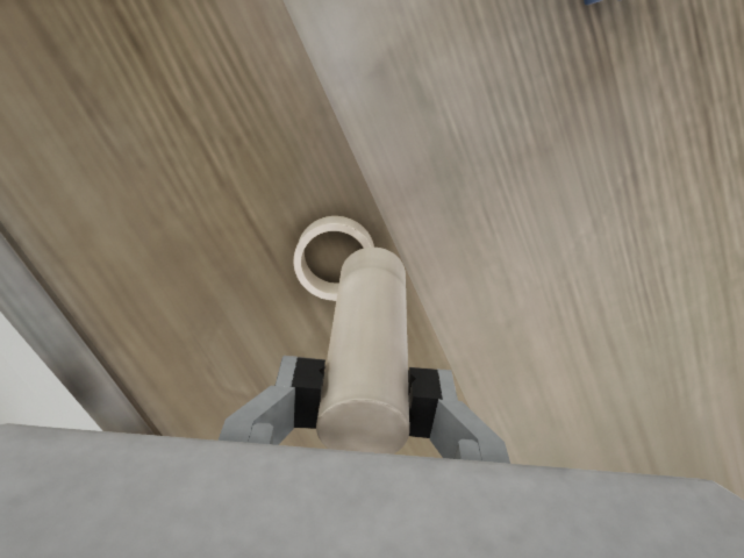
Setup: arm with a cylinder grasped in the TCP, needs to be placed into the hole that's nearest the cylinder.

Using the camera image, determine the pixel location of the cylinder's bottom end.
[373, 274]
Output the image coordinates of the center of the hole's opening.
[334, 263]
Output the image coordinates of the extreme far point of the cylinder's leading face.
[370, 299]
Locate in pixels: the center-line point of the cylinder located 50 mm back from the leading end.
[369, 347]
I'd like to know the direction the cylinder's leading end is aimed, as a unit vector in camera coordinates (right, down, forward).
[0.03, -0.56, 0.83]
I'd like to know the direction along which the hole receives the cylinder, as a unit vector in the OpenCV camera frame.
[0.00, -0.38, 0.93]
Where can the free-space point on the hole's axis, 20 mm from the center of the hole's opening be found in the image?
[331, 278]
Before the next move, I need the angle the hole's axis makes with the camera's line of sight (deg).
21°
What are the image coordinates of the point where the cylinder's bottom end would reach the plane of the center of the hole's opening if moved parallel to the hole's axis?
[372, 260]
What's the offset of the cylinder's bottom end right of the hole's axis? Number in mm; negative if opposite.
18.7
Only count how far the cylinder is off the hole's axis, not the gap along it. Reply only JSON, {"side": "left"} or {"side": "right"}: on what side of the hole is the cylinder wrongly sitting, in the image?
{"side": "right"}
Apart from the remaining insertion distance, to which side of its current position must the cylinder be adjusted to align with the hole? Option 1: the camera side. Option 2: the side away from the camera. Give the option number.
2
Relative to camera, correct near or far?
Far
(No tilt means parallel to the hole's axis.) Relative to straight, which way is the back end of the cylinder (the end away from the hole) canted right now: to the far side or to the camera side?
Far side
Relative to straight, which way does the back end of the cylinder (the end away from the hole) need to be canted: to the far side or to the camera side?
Camera side
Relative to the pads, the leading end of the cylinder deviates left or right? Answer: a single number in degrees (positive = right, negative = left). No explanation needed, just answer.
1
